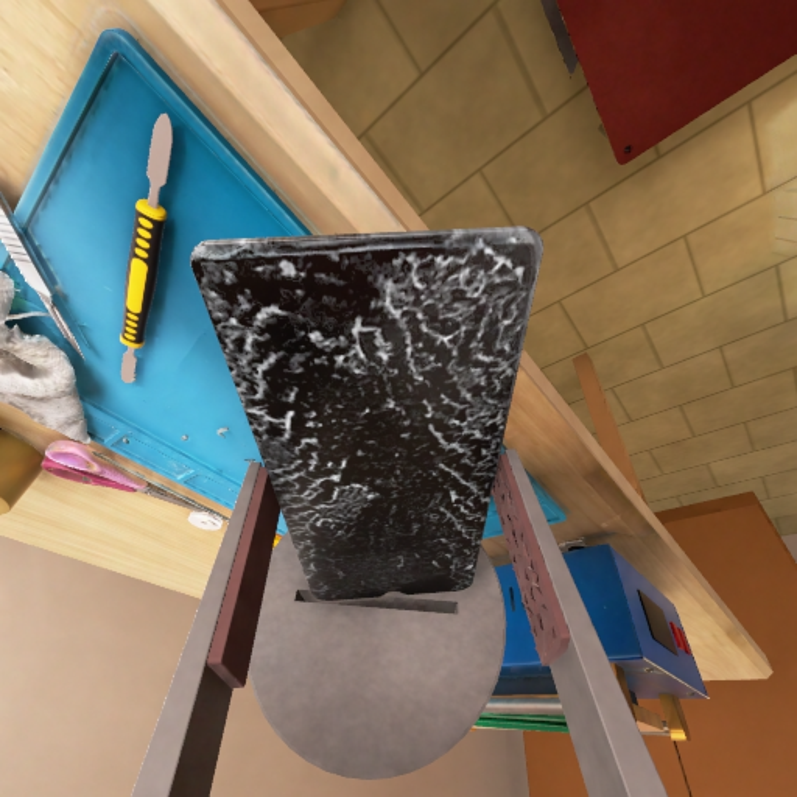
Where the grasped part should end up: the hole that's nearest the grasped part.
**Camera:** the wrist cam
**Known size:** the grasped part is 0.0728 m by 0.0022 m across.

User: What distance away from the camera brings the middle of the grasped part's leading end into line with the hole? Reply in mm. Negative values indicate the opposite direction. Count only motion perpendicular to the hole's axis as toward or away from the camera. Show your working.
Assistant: Leading end at (393, 593), hole at (376, 601)
Gap along the axis ≈ 0.9 mm
Pushed straight in, it lands at (393, 594)
Its miss has a component of 3.7 px farther from the camera
Scale that way ≈ 2.3 px/mm
Offset = 3.7 / 2.3 = 1.6 mm
So: -1.6
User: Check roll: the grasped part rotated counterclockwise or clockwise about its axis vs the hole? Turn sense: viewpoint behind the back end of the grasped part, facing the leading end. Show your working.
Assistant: Across its leading end, its midline runs from (322, 599) to (463, 588)
Matched to the hole, that would run from (324, 588) to (464, 598)
So it's rolled about 8° counterclockwise
So: Counterclockwise
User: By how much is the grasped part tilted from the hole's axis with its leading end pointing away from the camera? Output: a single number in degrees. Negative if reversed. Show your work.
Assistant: Leading end at (393, 593)
50 mm back along its center line: (389, 535)
If it were straight, that would be at (389, 550)
The difference has a component of 15.6 px farther from the camera
At about 2.59 px/mm, that's 15.6 / 2.59 = 6.0 mm
Its back end leans asin(6.0 / 50) = 7° that way, so its leading end points closer to the camera
So: -7
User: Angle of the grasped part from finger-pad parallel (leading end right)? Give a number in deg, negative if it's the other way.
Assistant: 1
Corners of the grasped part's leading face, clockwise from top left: (323, 596), (462, 586), (463, 590), (322, 601)
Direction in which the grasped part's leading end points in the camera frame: [0.02, 0.77, 0.64]
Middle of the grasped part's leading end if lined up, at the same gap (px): (375, 600)
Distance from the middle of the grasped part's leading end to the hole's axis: 8.6 mm
